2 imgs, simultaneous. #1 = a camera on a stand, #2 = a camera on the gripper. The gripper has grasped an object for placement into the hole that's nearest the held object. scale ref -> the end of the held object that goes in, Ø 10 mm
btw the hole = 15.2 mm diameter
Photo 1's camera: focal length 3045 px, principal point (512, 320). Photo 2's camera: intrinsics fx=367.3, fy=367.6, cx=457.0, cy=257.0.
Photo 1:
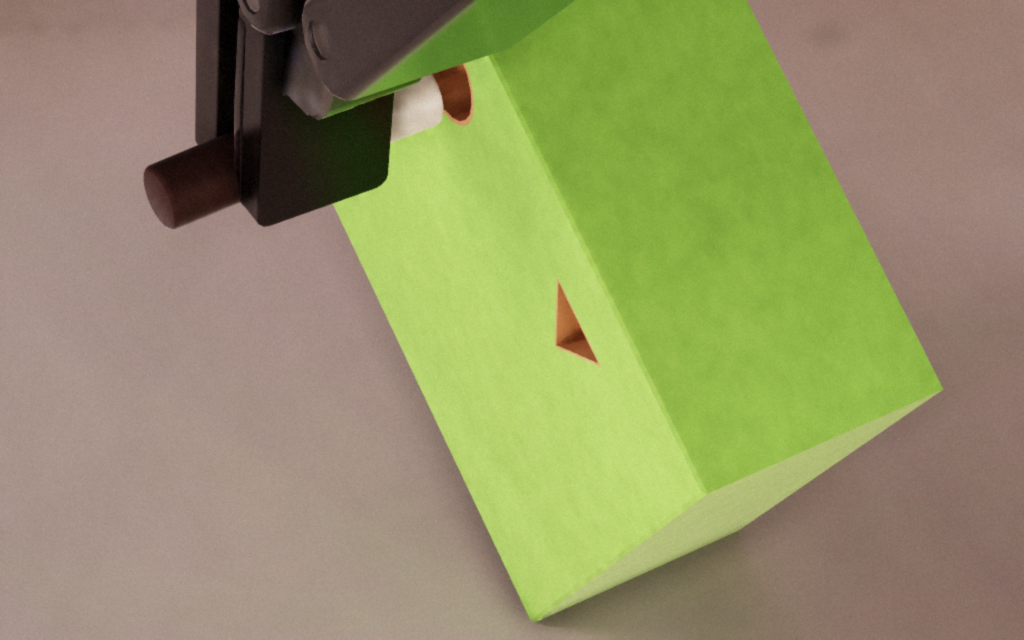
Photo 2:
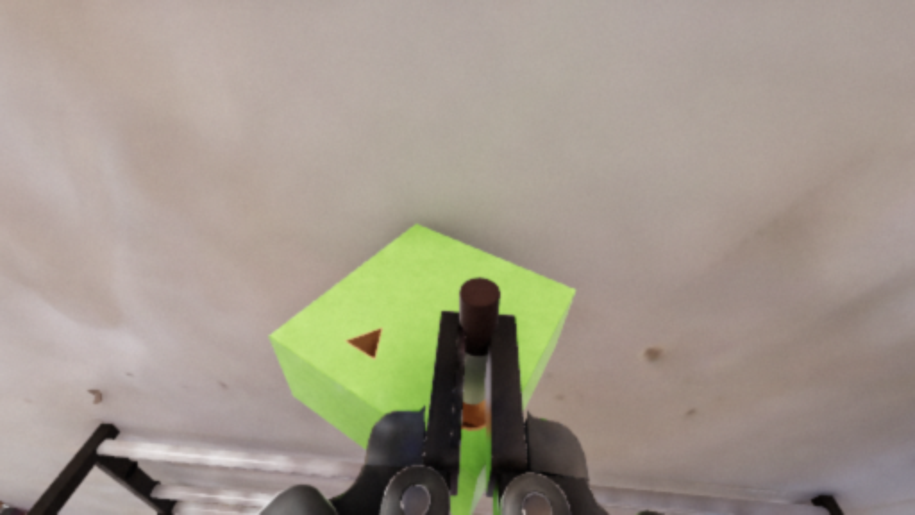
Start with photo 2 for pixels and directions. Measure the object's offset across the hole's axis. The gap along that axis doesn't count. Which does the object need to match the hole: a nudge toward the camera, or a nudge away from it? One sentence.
It needs a nudge toward the camera.
